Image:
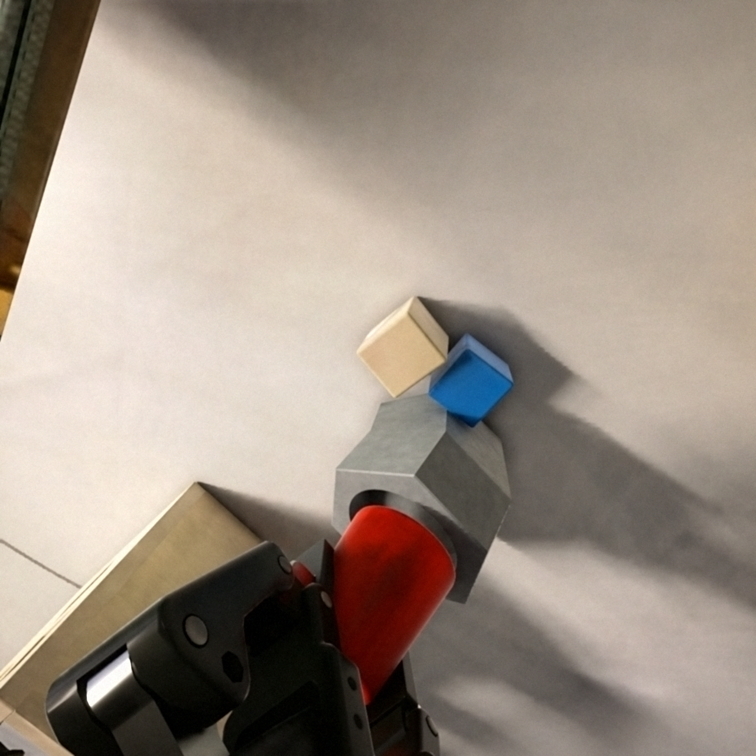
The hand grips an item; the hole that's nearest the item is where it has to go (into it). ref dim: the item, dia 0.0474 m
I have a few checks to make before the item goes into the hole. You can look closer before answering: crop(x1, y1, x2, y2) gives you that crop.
crop(320, 380, 590, 650)
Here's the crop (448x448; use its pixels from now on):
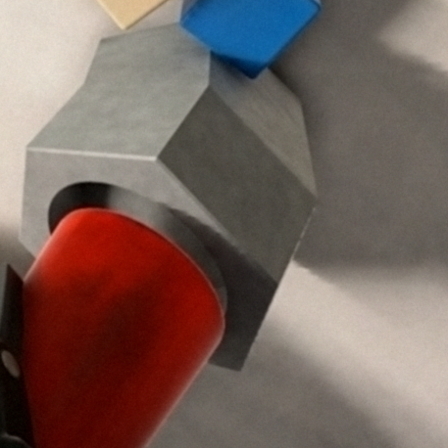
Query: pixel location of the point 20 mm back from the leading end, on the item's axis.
[95, 343]
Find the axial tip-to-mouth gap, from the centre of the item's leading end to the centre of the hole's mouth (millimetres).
8.4
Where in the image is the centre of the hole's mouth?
[132, 261]
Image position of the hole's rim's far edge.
[104, 304]
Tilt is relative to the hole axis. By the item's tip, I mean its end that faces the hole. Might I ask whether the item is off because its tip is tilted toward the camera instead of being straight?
Yes
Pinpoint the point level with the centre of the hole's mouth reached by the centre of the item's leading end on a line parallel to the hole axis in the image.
[154, 254]
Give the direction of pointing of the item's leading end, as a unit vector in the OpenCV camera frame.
[0.54, -0.51, 0.67]
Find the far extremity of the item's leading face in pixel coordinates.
[115, 314]
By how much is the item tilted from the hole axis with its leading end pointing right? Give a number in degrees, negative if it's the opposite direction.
1
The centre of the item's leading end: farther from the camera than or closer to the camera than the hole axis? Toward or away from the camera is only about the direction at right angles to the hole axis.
closer
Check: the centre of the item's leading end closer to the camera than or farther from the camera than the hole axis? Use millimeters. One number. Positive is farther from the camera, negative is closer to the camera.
-8.7
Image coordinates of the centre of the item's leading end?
[139, 278]
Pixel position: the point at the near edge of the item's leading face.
[167, 235]
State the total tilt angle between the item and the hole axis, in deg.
3
